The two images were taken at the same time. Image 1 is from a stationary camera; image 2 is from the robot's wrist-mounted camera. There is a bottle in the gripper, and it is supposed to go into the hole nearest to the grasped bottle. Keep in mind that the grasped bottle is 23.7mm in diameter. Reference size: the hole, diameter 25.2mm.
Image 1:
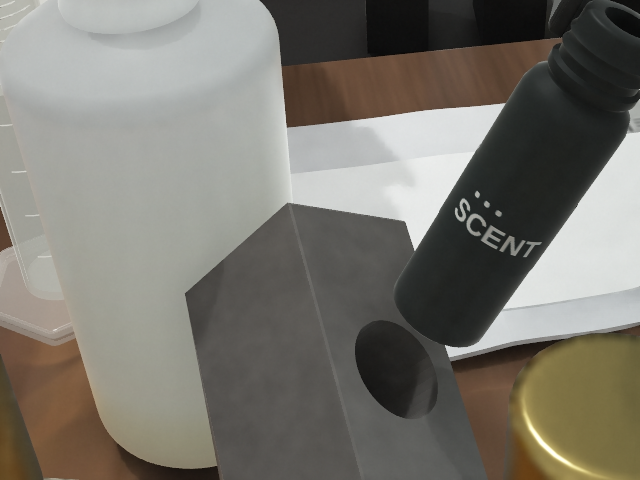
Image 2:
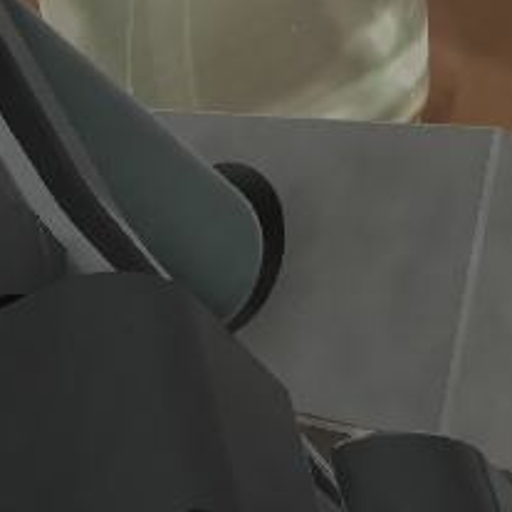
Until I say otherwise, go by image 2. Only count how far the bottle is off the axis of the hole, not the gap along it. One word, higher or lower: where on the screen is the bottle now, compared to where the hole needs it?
lower
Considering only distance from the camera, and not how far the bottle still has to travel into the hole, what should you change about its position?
Move it farther from the camera
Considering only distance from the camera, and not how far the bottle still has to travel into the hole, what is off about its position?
It is too close to the camera
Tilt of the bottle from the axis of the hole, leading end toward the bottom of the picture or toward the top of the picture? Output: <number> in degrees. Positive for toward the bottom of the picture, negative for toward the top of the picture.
10.7
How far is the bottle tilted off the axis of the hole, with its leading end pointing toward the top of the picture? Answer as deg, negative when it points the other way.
-10.7
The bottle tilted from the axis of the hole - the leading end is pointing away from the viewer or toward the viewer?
Away
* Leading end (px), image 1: x=436, y=313
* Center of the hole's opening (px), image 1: x=397, y=368
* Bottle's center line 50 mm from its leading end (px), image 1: x=545, y=149
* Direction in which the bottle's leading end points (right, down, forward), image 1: [-0.38, 0.71, 0.59]
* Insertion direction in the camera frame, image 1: [-0.59, 0.49, 0.64]
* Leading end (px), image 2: x=184, y=262
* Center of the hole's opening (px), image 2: x=215, y=250
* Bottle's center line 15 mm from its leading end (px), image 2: x=132, y=222
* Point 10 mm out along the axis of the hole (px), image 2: x=165, y=234
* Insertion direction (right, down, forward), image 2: [0.76, 0.31, 0.57]
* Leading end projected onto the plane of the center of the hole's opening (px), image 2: x=252, y=284
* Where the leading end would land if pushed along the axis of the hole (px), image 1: x=399, y=337
